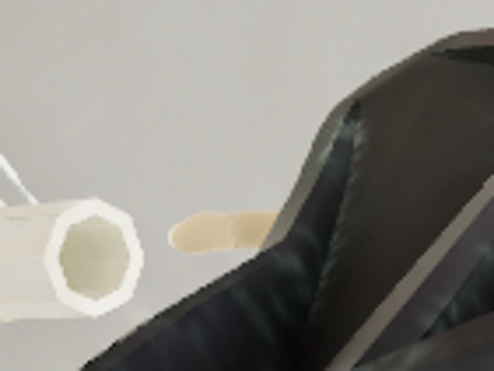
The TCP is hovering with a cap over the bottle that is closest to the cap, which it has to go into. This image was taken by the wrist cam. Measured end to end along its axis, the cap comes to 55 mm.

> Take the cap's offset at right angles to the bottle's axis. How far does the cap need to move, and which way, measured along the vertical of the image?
1.6 mm toward the bottom

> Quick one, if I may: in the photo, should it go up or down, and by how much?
Down, 1.6 mm

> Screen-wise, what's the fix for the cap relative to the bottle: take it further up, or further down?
Take it further down on the screen.

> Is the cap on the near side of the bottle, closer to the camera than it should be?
No
